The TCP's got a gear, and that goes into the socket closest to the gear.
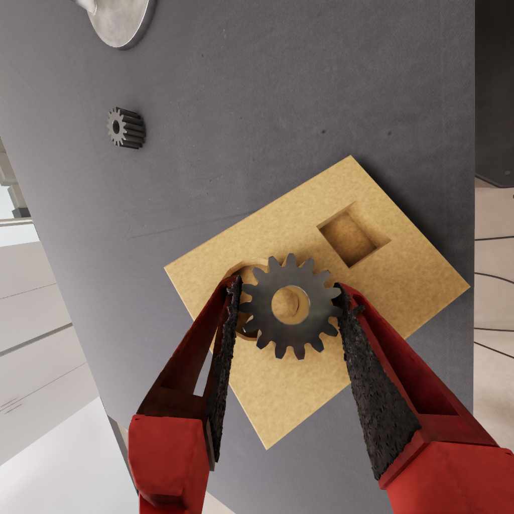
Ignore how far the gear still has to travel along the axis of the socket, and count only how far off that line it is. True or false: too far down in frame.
True
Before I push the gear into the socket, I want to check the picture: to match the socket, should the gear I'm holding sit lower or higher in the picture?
higher
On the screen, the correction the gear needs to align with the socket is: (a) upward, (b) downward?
(a) upward
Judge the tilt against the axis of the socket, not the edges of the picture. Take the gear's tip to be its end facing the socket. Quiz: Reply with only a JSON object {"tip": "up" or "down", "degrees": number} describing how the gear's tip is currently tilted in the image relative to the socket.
{"tip": "up", "degrees": 4}
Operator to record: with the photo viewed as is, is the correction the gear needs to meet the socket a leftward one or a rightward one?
Leftward
